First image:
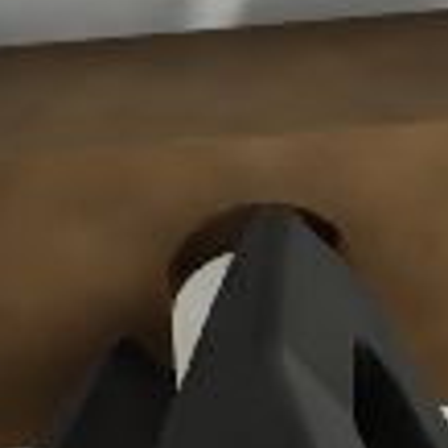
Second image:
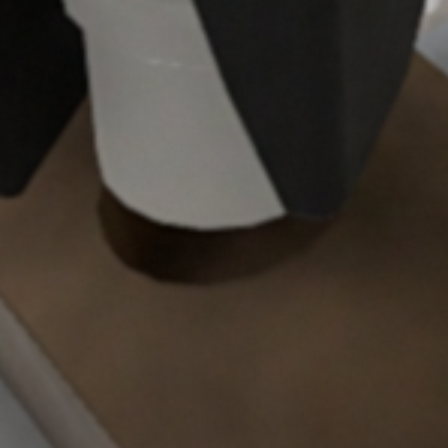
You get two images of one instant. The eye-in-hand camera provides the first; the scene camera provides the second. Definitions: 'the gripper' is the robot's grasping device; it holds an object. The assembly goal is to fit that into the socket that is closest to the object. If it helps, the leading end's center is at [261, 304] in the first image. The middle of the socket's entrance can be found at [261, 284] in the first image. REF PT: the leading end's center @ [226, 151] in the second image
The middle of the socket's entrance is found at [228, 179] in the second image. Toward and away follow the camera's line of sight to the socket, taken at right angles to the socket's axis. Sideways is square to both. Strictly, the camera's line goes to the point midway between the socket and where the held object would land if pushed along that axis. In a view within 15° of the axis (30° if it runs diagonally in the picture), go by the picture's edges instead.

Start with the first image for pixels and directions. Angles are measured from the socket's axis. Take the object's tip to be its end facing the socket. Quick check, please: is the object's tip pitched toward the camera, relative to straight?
Yes

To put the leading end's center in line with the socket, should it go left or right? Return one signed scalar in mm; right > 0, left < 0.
0

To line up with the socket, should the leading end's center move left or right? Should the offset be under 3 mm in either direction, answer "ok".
ok

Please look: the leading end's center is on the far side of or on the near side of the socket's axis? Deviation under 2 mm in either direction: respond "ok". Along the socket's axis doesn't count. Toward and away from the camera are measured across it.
ok
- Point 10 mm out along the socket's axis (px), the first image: [272, 348]
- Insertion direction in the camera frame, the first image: [-0.11, -0.47, 0.87]
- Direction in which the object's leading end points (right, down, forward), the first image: [-0.14, -0.66, 0.74]
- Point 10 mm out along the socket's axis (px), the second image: [195, 75]
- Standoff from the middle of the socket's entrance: 3 mm
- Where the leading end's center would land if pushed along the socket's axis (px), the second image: [235, 178]
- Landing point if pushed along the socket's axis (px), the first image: [258, 287]
